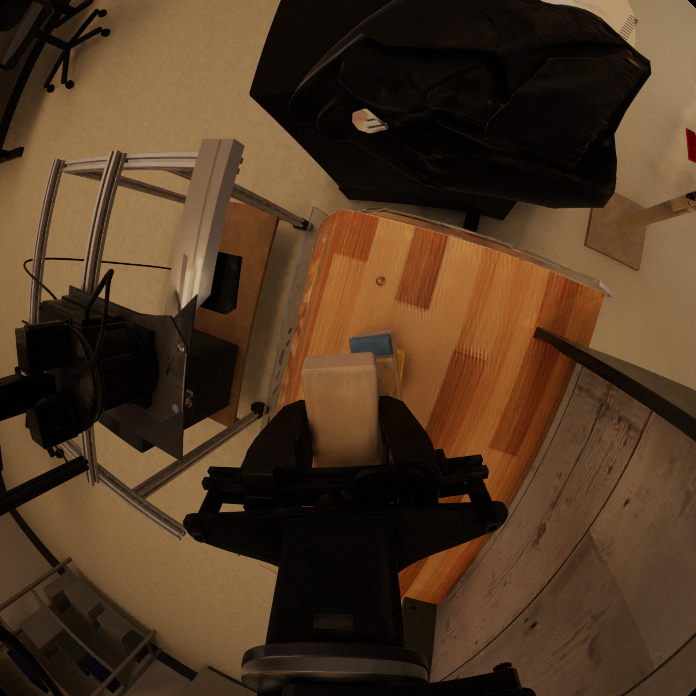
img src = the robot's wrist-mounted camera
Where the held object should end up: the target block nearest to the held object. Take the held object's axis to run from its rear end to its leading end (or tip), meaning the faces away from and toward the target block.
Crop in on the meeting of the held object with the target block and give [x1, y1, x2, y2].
[230, 310, 470, 550]
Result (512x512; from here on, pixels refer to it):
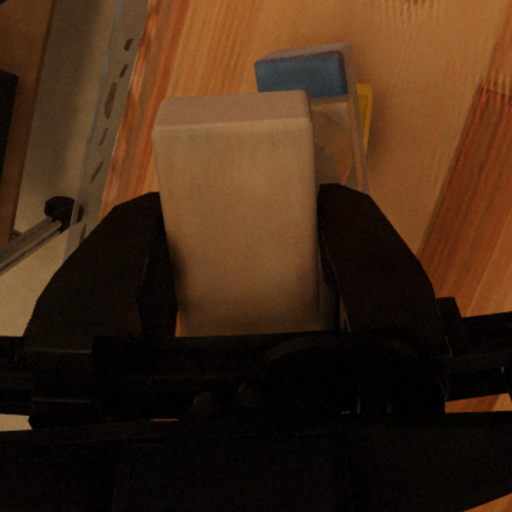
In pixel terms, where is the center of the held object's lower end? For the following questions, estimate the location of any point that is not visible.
(245, 225)
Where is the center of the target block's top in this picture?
(285, 182)
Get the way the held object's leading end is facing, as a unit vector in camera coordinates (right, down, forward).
[0.00, -0.37, 0.93]
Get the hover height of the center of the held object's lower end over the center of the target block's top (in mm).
40.4 mm
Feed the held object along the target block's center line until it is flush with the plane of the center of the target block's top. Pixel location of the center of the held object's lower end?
(283, 173)
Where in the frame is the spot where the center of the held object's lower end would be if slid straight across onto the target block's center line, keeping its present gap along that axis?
(247, 236)
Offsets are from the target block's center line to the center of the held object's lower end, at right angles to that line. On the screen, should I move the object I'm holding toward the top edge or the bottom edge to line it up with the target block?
bottom
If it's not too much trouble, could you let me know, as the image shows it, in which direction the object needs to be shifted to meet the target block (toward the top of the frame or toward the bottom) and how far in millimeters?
Toward the bottom of the frame, 2.7 mm
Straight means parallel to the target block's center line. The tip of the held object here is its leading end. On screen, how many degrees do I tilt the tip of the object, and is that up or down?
13°, down
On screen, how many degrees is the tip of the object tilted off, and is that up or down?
13°, up
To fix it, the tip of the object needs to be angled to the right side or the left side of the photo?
It needs to be angled to the right side.
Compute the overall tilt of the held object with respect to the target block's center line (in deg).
19 degrees
